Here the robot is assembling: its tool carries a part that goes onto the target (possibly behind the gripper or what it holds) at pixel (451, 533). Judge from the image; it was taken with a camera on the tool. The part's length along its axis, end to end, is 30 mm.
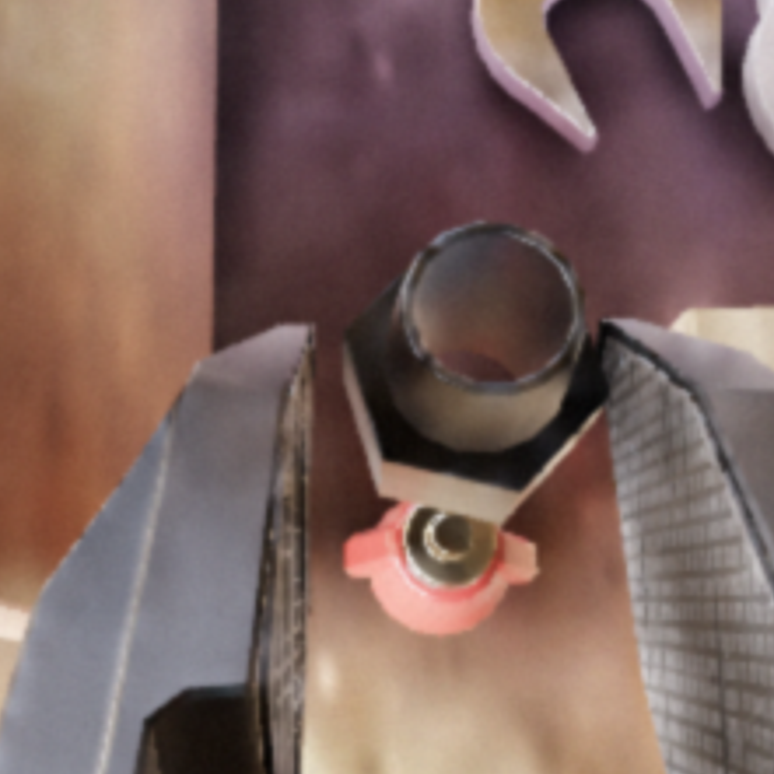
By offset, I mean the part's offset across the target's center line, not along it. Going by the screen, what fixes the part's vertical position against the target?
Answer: Bring it lower
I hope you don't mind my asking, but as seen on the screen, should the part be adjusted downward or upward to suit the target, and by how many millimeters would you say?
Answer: Downward, 10 mm
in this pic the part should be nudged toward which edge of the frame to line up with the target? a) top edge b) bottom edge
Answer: b
